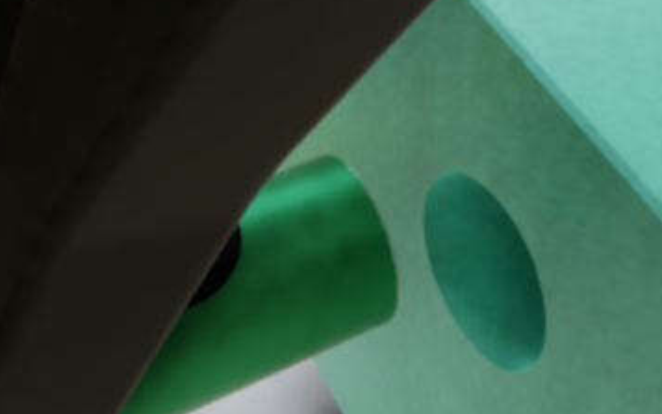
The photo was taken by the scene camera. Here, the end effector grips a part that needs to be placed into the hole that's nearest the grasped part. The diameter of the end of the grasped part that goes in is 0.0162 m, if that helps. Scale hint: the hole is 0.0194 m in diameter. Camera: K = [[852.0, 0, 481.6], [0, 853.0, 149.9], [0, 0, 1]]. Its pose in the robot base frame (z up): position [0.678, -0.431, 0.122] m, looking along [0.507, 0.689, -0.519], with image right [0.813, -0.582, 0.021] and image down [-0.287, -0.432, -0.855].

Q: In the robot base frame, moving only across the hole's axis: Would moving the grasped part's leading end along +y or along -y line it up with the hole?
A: -y
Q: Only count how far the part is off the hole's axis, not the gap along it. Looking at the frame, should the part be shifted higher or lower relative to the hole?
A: Lower
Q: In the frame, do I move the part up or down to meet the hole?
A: down
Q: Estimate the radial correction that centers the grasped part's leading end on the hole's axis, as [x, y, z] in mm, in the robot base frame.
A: [0.0, -6.3, -3.9]
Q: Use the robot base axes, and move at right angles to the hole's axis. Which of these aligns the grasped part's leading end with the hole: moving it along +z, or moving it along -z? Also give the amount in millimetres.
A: -z, 3.9 mm
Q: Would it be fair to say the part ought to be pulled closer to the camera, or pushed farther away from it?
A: pulled
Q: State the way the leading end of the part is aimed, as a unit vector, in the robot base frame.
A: [1.00, 0.00, 0.01]
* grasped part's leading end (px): (359, 236)
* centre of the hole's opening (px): (479, 272)
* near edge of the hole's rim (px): (531, 256)
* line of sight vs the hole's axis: 63 deg
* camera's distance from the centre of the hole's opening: 7.9 cm
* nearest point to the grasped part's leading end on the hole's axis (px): (396, 309)
